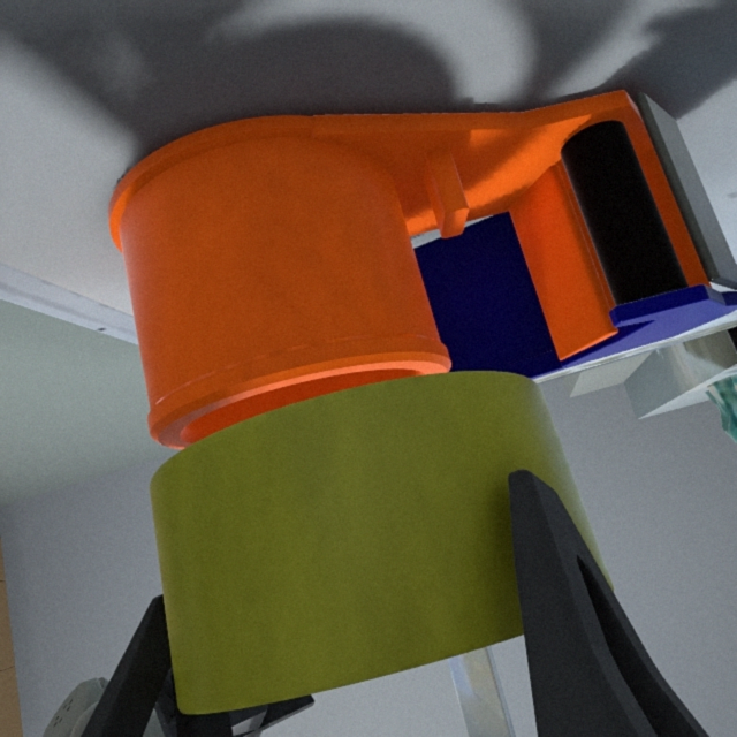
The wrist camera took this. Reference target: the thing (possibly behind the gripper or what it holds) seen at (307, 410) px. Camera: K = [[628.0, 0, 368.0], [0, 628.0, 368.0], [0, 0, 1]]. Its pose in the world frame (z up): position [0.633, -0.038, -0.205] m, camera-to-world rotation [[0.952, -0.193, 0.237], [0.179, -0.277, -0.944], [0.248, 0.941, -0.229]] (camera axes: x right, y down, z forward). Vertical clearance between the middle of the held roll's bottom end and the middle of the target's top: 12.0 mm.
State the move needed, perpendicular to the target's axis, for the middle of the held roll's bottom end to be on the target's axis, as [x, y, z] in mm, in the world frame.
[-8.1, -2.3, 0.0]

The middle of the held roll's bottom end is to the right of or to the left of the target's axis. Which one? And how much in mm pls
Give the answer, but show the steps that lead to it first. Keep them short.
Leading end at (351, 448), target at (307, 410)
Gap along the axis ≈ 12.0 mm
Pushed straight on, it lands at (340, 401)
Its miss has a component of 33.6 px to the right
Scale that way ≈ 4.03 px/mm
Offset = 33.6 / 4.03 = 8.3 mm
Final answer: right, 8.3 mm

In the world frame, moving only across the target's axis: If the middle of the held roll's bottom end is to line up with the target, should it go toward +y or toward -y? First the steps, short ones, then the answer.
Move to the right ≈ -8.3 mm, along [0.99, 0.16, 0.00]
Move away from the viewer ≈ 0.9 mm, along [0.16, -0.99, 0.00]
y: -8.3 × 0.16 + 0.9 × -0.99 = -2.2 mm
Final answer: -y

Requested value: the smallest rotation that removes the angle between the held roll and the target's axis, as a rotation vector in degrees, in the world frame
[6, 1, 0]

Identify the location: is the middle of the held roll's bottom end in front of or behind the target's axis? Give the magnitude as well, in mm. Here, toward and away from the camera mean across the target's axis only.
in front, 0.9 mm

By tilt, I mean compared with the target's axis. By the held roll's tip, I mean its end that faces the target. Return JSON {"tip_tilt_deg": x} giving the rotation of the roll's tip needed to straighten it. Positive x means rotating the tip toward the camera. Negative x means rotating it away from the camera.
{"tip_tilt_deg": 6}

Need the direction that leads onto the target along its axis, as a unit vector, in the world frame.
[0.00, 0.00, -1.00]

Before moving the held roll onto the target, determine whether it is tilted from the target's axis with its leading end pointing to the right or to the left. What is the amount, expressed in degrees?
0 deg

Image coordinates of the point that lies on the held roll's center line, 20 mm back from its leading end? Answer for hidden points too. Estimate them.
(371, 530)

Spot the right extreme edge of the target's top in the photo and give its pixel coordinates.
(450, 375)

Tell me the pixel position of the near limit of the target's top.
(294, 376)

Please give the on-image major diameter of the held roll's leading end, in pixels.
404 px

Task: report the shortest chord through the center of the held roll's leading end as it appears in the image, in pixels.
93 px

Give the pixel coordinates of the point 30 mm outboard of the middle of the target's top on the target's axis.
(336, 531)

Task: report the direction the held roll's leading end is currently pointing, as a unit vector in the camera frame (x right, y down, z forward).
[-0.24, -0.91, 0.33]

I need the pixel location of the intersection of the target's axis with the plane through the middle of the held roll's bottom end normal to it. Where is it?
(318, 457)
